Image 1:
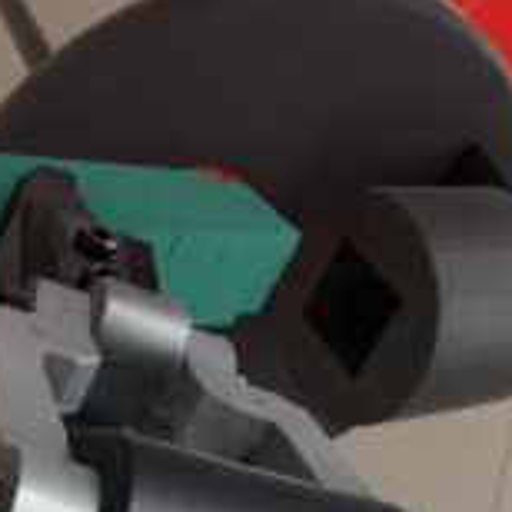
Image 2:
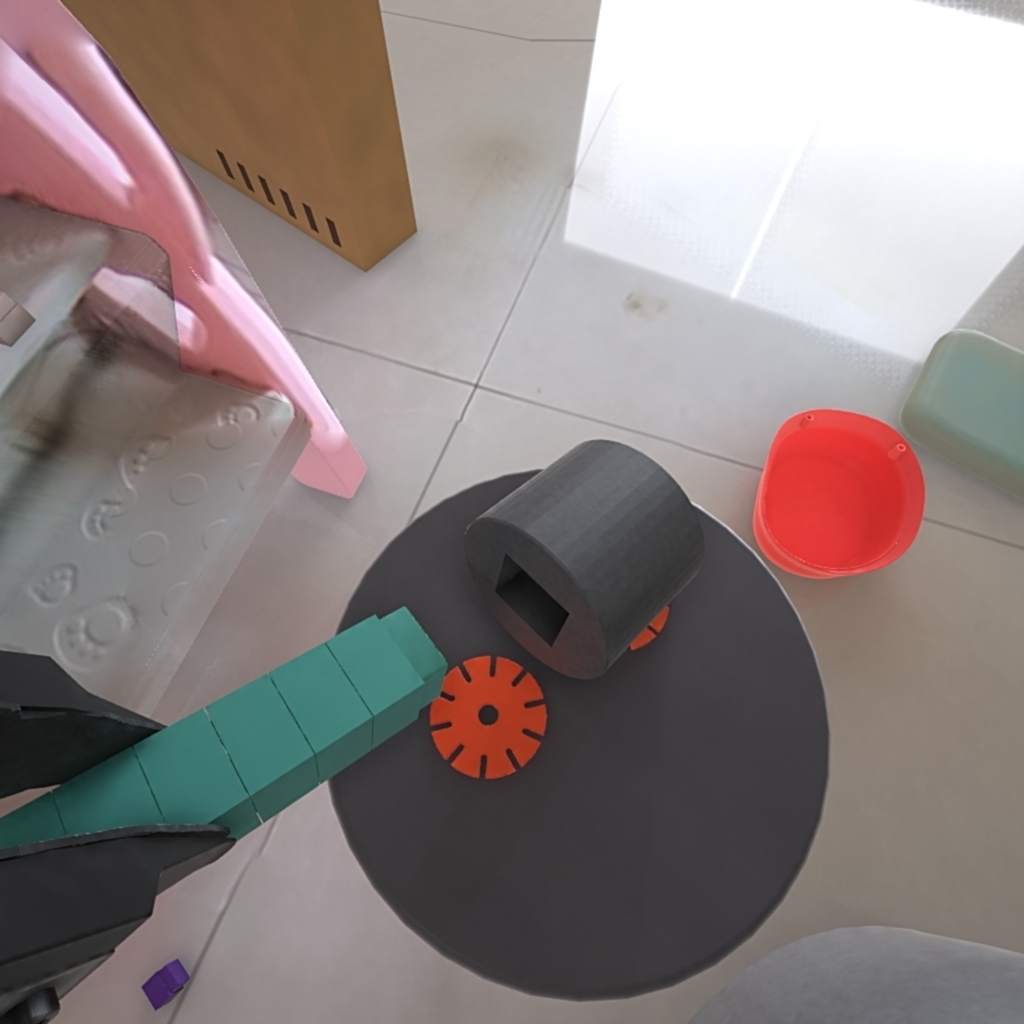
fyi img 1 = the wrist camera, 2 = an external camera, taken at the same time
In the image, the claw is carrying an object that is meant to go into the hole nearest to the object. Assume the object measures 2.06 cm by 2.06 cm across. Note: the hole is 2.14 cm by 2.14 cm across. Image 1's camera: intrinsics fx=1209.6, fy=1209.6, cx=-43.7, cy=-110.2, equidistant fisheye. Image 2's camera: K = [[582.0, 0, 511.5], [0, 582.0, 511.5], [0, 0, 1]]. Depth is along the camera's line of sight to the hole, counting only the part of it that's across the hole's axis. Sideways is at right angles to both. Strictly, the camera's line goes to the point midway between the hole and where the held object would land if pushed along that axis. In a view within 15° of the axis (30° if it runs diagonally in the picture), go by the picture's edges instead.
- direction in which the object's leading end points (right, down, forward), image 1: [0.82, 0.21, 0.53]
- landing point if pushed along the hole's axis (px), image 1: (349, 244)
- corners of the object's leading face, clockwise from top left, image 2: (404, 604), (449, 663), (440, 696), (400, 641)
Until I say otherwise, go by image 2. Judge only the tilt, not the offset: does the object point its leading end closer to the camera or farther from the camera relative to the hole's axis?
farther
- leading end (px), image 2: (423, 651)
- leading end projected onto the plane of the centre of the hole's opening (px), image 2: (497, 589)
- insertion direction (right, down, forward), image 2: [0.70, -0.53, 0.48]
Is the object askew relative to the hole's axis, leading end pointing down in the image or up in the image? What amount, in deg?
down, 8°
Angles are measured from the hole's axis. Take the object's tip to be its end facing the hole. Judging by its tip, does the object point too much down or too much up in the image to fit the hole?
down
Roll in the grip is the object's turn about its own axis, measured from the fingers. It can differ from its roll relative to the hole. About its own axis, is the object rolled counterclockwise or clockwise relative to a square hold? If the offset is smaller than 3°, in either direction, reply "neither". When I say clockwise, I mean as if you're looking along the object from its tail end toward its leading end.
neither
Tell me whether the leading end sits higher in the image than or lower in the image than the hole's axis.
higher
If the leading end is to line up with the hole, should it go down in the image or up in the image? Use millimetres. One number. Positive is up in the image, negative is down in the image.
-7.7
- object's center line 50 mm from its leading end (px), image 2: (216, 778)
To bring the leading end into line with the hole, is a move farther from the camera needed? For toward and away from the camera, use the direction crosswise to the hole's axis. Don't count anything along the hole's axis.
no
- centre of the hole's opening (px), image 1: (349, 307)
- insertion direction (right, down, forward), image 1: [0.90, 0.15, 0.40]
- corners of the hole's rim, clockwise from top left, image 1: (344, 235), (402, 300), (354, 380), (301, 314)
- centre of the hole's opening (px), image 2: (529, 601)
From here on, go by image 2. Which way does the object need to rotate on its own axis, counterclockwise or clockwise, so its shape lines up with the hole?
clockwise
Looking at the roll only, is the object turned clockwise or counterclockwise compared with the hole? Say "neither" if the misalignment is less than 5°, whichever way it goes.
neither
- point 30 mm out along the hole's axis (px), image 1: (235, 315)
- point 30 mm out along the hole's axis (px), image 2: (439, 681)
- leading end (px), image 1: (251, 247)
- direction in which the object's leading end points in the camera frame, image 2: [0.75, -0.38, 0.53]
